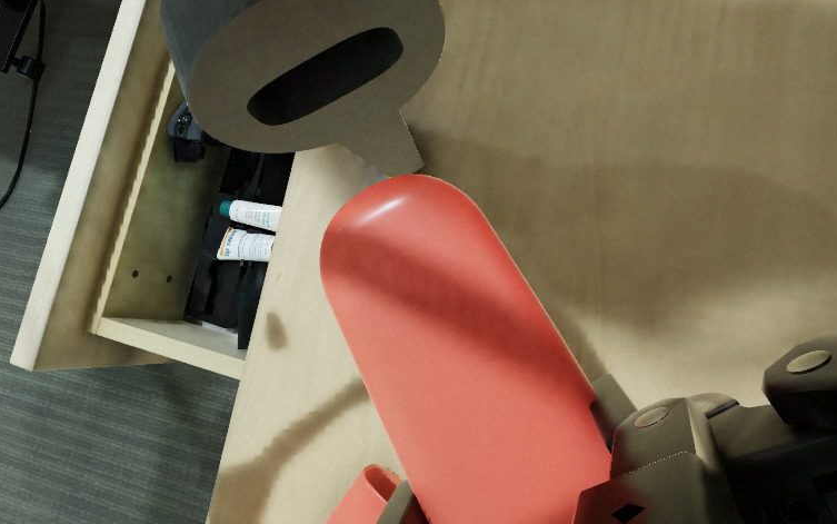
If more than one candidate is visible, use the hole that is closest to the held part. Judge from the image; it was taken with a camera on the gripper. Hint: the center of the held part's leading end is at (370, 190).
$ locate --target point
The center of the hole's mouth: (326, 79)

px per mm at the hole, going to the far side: 2.7
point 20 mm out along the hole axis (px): (359, 158)
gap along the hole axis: 26.8 mm
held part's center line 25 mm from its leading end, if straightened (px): (416, 299)
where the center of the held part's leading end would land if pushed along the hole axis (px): (325, 85)
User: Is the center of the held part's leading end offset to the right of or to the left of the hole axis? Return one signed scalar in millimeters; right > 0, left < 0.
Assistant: -0.6
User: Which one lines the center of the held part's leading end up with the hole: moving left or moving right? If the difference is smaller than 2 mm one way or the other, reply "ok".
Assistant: ok
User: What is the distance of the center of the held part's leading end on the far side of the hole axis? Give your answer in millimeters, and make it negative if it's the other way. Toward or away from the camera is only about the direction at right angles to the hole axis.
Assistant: 1.7
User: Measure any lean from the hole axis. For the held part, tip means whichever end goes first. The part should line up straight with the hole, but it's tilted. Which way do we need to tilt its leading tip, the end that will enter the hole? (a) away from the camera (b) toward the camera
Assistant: a
